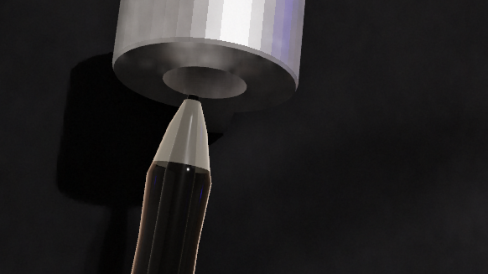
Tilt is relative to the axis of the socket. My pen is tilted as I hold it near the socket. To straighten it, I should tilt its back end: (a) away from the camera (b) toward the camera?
b

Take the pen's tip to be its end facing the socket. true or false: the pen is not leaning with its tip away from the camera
true

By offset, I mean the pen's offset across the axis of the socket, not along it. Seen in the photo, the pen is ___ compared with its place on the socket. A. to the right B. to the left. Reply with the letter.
B

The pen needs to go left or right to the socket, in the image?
Right

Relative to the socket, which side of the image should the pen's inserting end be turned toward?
Left
